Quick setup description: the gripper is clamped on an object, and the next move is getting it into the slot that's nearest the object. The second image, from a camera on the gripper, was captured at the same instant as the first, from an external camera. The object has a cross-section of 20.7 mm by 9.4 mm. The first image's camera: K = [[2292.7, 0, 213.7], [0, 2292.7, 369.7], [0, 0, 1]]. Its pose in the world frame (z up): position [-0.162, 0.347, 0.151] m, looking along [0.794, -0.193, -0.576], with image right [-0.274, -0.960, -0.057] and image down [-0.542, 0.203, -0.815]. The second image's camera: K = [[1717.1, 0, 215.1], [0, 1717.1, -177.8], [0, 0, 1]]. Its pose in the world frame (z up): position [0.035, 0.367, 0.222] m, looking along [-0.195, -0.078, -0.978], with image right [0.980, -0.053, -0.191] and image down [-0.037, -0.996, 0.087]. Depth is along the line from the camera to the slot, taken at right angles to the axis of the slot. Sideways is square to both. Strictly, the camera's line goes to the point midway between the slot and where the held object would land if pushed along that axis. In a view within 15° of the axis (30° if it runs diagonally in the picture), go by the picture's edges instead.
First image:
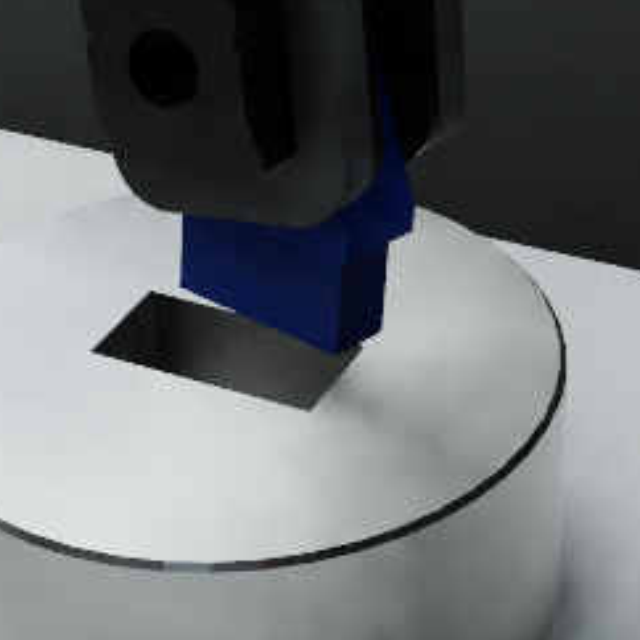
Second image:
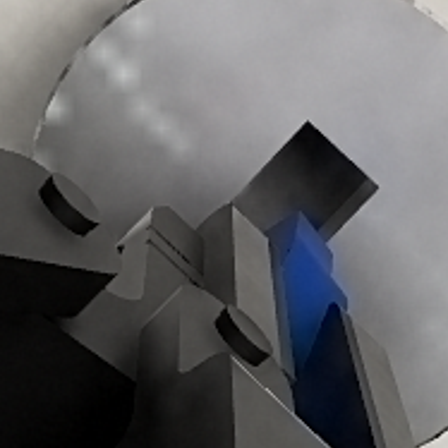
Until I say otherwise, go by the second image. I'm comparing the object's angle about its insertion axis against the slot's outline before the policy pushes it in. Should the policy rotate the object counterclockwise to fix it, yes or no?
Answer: Yes.

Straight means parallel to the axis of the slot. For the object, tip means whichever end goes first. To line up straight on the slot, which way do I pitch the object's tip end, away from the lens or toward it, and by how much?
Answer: Away from the lens, 4°

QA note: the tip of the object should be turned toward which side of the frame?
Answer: Right

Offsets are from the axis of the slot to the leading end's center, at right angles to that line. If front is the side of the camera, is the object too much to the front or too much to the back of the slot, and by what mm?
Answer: Too much to the back, 5.0 mm.

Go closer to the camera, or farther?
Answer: Closer.
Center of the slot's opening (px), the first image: [226, 348]
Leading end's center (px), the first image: [279, 308]
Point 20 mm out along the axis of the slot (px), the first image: [214, 155]
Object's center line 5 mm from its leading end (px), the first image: [282, 257]
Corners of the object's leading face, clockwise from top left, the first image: [179, 287], [227, 264], [382, 330], [335, 356]
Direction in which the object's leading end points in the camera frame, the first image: [-0.04, 0.87, 0.48]
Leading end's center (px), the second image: [251, 273]
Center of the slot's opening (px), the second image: [278, 222]
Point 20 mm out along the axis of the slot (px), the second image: [248, 283]
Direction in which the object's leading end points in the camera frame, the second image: [0.10, -0.20, 0.97]
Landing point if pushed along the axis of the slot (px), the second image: [258, 259]
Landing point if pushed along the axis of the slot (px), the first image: [281, 354]

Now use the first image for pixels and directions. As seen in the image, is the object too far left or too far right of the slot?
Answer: Too far right

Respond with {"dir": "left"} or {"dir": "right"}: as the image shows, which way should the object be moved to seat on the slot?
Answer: {"dir": "left"}
